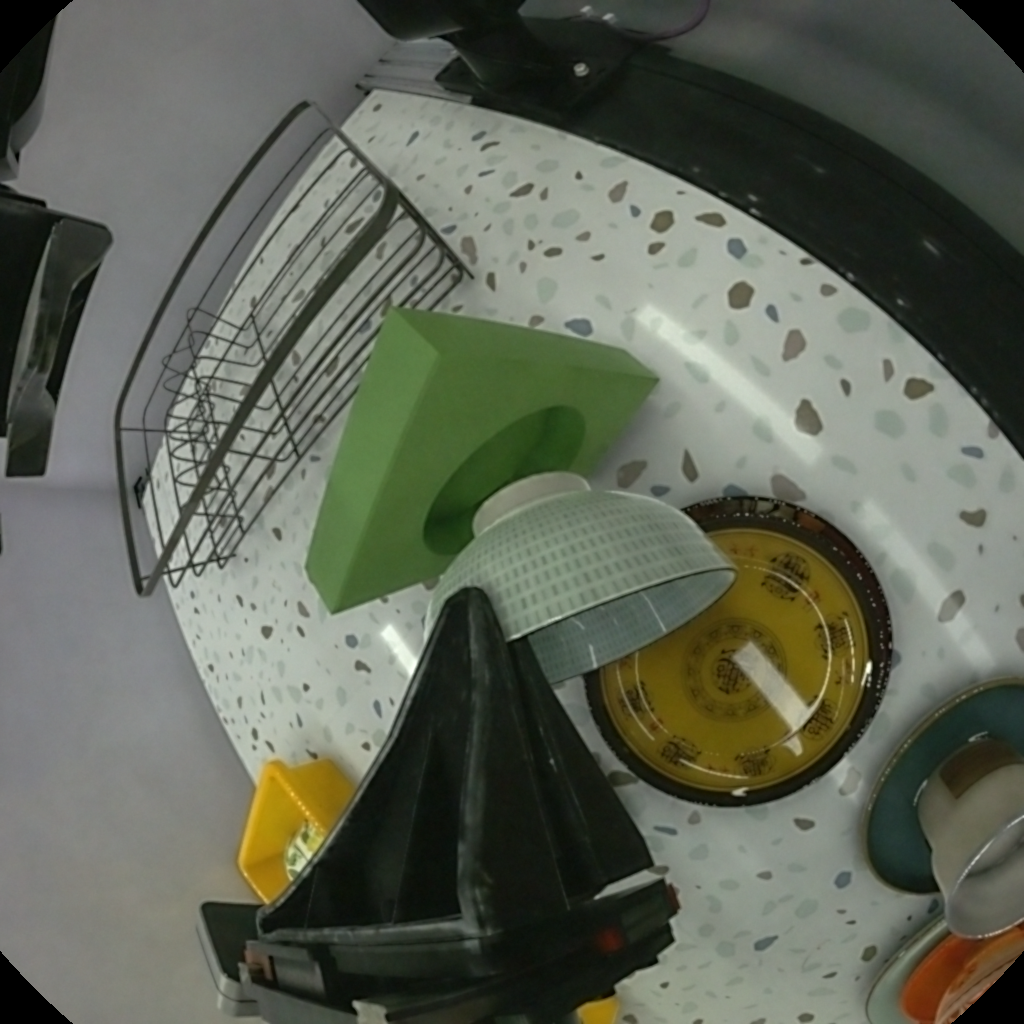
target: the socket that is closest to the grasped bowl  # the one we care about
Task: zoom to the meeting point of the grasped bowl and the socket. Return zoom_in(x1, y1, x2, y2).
zoom_in(280, 240, 750, 710)
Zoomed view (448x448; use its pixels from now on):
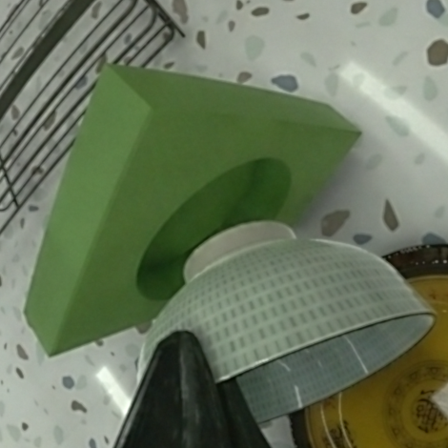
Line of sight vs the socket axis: 67 deg
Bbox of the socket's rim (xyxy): [136, 157, 291, 300]
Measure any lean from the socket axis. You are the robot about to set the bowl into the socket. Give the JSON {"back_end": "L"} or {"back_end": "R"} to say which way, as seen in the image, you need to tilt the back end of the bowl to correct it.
{"back_end": "R"}
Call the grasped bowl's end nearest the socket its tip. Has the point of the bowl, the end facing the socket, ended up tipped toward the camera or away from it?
Away from it
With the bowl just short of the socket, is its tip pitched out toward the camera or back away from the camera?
Back away from the camera
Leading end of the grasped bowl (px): (240, 257)
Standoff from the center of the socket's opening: 13.6 mm
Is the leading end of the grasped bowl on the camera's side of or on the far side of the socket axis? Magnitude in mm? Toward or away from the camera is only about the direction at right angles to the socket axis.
0.3 mm to the camera's side
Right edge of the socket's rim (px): (290, 170)
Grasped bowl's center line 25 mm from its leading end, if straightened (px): (280, 302)
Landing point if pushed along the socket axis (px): (219, 234)
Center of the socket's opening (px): (218, 234)
